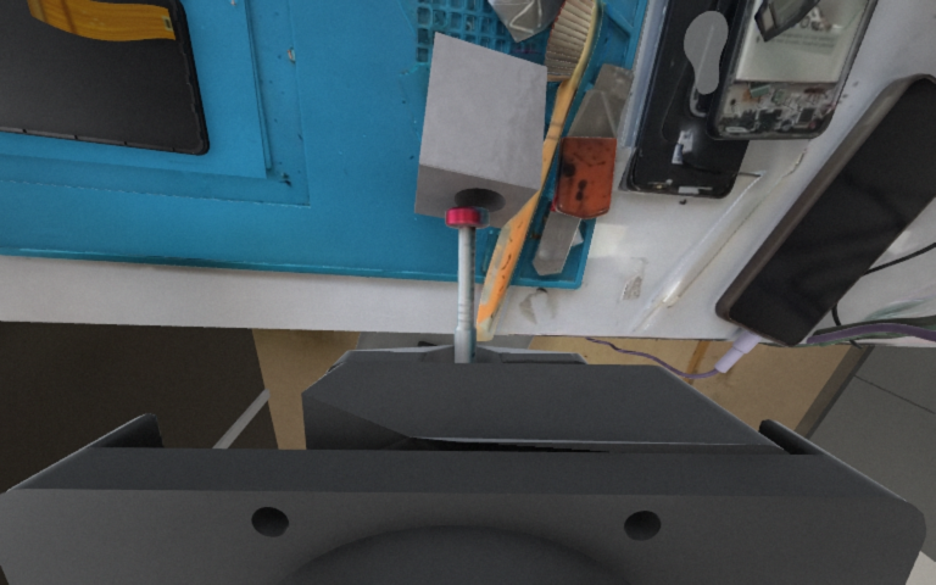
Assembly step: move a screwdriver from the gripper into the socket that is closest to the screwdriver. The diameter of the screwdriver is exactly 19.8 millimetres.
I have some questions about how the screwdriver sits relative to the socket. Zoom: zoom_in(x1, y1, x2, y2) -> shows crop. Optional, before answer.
zoom_in(340, 160, 550, 370)
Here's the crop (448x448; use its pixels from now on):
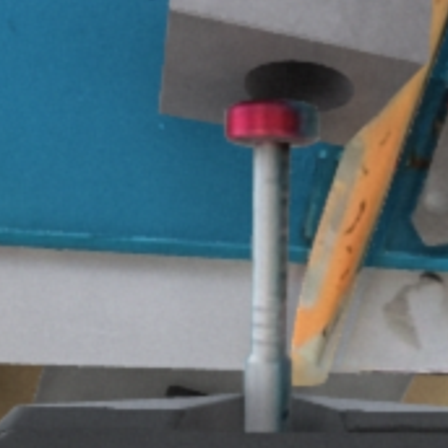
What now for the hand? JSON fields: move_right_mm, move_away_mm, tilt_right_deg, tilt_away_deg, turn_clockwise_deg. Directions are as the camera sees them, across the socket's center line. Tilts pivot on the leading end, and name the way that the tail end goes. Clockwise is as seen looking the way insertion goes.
{"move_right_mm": 4.9, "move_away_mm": -1.7, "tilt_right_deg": -4, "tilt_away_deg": -13, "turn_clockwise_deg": 0}
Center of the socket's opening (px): [298, 89]
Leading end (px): [272, 108]
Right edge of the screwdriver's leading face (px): [320, 108]
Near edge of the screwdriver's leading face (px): [273, 97]
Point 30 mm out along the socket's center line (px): [285, 229]
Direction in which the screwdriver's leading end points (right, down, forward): [0.02, -1.00, -0.09]
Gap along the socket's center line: 3.9 mm
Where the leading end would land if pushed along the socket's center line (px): [274, 90]
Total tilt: 14°
